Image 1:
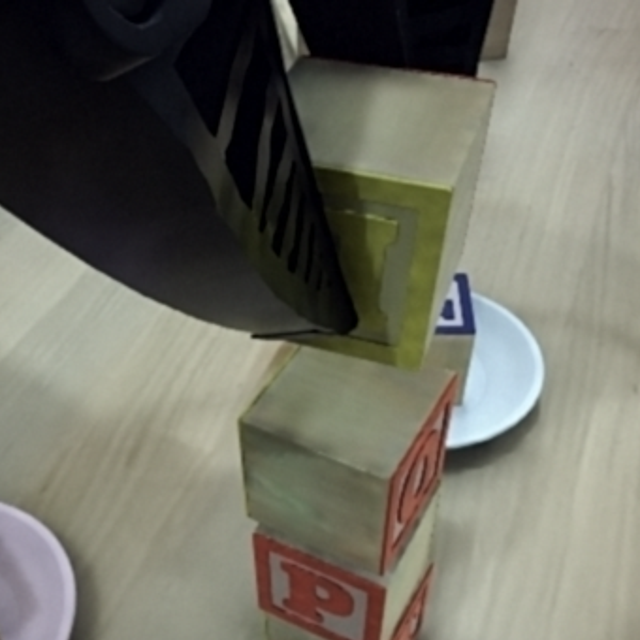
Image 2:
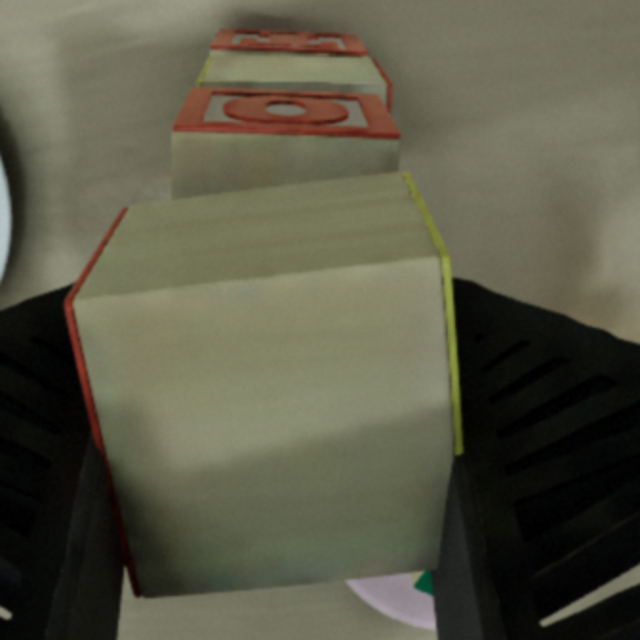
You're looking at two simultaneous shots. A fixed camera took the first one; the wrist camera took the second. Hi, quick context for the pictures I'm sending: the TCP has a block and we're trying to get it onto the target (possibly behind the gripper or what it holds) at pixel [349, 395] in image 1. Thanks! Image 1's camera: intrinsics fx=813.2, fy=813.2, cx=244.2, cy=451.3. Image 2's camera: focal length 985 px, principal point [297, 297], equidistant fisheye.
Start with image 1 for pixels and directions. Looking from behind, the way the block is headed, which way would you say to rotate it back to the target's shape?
Clockwise.
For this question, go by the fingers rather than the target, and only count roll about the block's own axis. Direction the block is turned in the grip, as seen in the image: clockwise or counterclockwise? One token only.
counterclockwise
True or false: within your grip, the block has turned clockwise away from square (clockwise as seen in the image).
False
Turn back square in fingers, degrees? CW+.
+7°
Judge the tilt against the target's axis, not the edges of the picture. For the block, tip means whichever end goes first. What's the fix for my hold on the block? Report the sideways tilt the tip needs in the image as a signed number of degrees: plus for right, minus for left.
2°
